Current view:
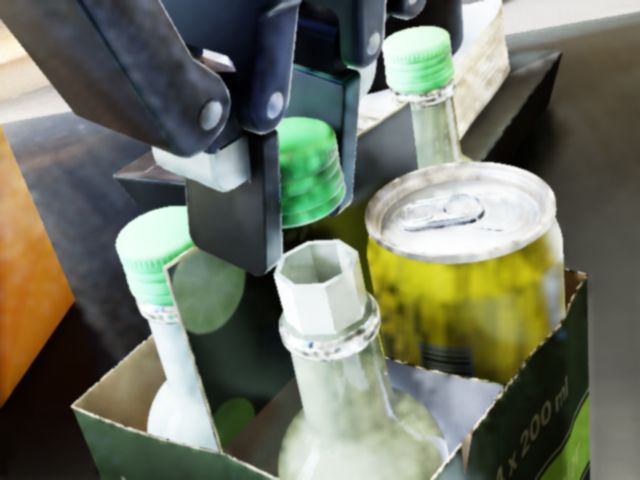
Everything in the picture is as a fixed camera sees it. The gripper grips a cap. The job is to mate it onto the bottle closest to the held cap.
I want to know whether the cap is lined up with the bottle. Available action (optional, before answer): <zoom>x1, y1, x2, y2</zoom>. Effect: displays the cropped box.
<zoom>190, 100, 440, 350</zoom>
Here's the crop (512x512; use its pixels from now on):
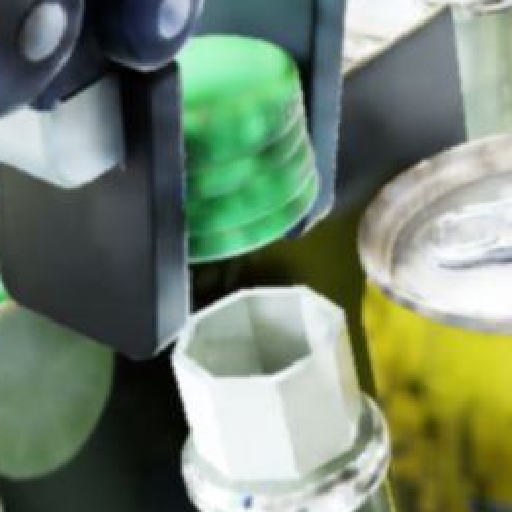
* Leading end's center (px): (210, 213)
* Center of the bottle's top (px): (256, 333)
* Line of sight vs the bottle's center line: 56°
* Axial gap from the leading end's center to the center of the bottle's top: 13.7 mm
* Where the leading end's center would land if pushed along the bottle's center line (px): (233, 311)
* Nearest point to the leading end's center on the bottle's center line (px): (233, 234)
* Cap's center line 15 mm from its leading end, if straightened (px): (182, 98)

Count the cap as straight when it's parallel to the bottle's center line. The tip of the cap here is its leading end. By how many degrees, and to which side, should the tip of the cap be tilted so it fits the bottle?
2° to the right

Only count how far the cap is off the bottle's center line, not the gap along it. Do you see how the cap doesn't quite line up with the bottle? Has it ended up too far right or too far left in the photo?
It's ended up too far left.

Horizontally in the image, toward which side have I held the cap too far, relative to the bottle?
The left.

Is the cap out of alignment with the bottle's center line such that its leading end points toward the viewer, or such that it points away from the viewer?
Toward

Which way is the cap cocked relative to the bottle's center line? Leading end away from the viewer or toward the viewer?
Toward

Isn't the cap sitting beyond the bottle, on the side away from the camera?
Yes

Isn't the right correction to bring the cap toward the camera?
Yes
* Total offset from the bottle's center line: 6.1 mm
